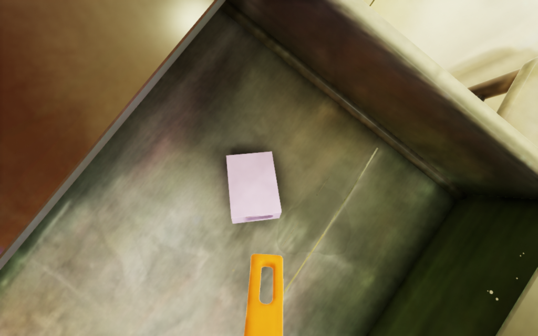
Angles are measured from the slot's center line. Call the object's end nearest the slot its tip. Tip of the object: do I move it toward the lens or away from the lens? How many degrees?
Toward the lens, 31°

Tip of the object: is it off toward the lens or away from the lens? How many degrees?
Away from the lens, 31°

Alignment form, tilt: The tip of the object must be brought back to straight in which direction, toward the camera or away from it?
The tip must be brought back 31° toward the camera.

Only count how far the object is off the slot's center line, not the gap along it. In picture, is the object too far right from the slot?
Yes

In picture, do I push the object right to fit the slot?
No

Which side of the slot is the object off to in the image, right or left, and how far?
Right, 2.7 mm

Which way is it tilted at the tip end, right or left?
right

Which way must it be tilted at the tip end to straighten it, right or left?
left
